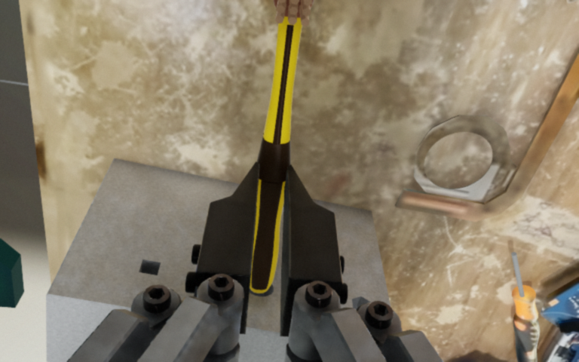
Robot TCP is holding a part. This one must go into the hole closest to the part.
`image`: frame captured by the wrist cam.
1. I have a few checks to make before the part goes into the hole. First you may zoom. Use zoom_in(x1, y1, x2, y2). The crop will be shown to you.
zoom_in(210, 210, 320, 320)
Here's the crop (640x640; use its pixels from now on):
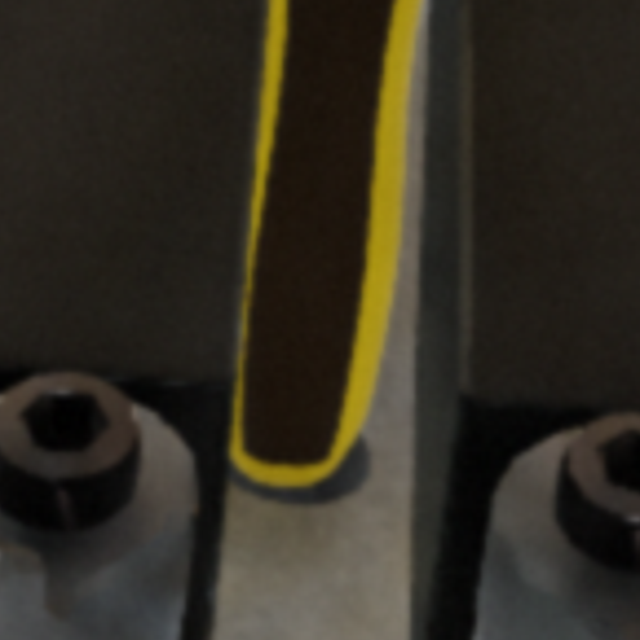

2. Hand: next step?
Swing the part's tail end 6° right and 9° farther from the camera, pivoting on its leading end. Shift the part 3.5 mm farther from the camera. Then slide it straight in.
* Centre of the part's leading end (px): [282, 471]
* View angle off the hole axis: 45°
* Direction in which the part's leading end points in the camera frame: [-0.11, 0.73, 0.68]
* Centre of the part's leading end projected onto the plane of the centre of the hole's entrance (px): [278, 483]
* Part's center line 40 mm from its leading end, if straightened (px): [419, 38]
